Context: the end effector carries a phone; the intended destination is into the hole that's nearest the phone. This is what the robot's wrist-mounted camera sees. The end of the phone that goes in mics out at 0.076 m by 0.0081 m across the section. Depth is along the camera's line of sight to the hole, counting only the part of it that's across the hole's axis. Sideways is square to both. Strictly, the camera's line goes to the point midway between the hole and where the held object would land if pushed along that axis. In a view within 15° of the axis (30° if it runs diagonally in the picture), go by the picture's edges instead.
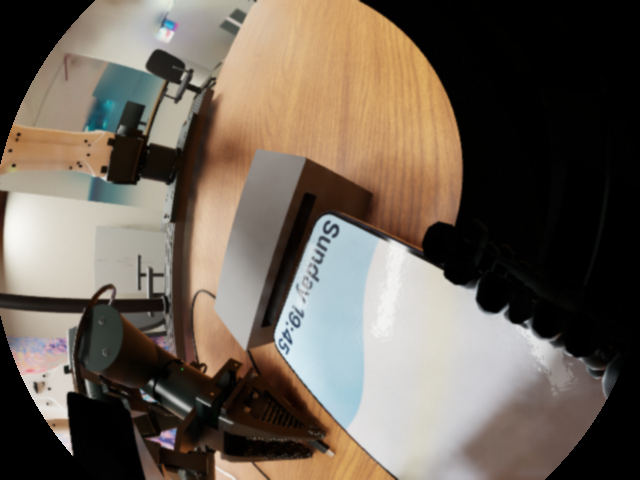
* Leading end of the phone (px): (297, 280)
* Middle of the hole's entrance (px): (285, 267)
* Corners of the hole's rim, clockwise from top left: (305, 191), (317, 195), (272, 325), (260, 328)
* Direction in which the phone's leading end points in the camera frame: [-0.59, -0.37, 0.71]
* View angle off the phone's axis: 47 deg
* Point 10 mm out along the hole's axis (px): (298, 276)
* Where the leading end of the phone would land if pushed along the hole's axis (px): (284, 271)
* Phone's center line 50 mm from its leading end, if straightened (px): (385, 342)

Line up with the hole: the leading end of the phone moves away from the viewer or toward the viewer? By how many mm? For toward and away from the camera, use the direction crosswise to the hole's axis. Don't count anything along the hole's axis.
Toward, 1.3 mm

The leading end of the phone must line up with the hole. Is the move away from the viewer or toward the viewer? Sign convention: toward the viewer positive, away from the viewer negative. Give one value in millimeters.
+1.3

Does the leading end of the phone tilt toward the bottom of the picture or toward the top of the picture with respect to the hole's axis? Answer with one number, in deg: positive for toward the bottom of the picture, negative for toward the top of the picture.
-5

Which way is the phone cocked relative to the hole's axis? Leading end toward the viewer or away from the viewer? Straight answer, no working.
Away

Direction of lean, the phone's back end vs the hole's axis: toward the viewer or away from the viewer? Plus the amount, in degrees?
Toward, 8 deg
